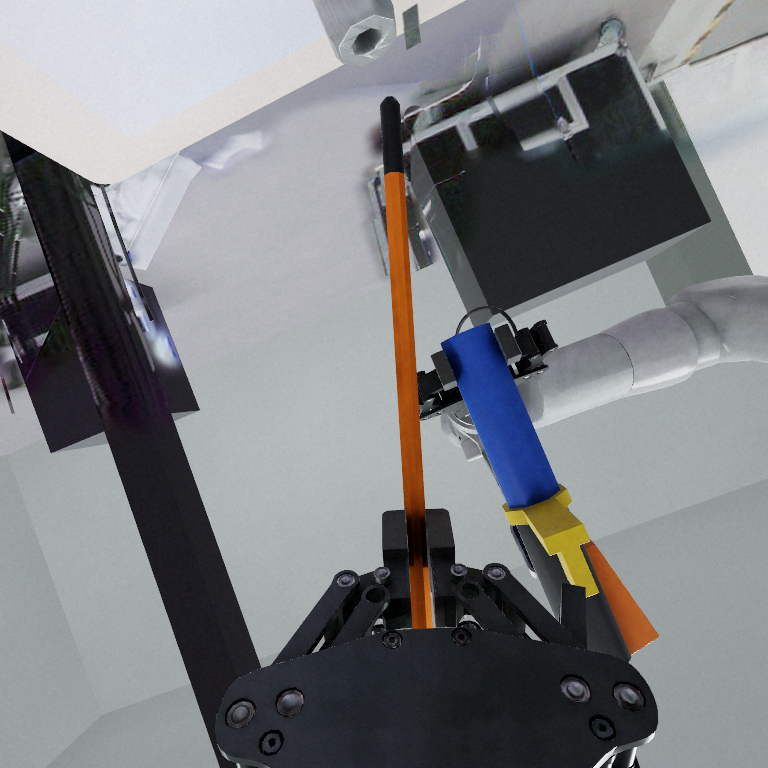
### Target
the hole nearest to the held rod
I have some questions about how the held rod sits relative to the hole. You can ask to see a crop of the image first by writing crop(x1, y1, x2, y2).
crop(300, 0, 520, 220)
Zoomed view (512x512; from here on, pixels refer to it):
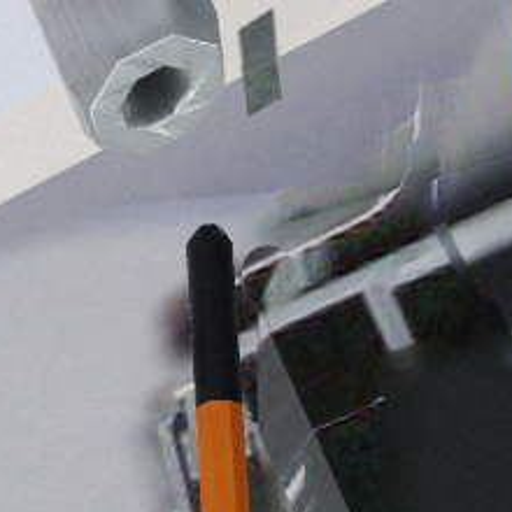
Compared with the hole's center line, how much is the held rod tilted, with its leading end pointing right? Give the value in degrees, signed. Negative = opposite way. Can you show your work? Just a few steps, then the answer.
Leading end at [208, 231]
30 mm back along its center line: [220, 426]
If it were straight, that would be at [284, 410]
The difference has a component of 65.5 px left
At about 6.87 px/mm, that's 65.5 / 6.87 = 9.5 mm
Its rear end leans asin(9.5 / 30) = 18° that way, so its leading end points right
=> 18
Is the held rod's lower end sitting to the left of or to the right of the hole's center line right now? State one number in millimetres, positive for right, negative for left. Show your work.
Leading end at [208, 231], hole at [158, 99]
Gap along the axis ≈ 22.0 mm
Pushed straight in, it lands at [152, 101]
Its miss has a component of 6.1 px left
Scale that way ≈ 6.86 px/mm
Offset = 6.1 / 6.86 = 0.9 mm
=> -0.9
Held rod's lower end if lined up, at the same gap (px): [213, 228]
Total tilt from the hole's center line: 19°
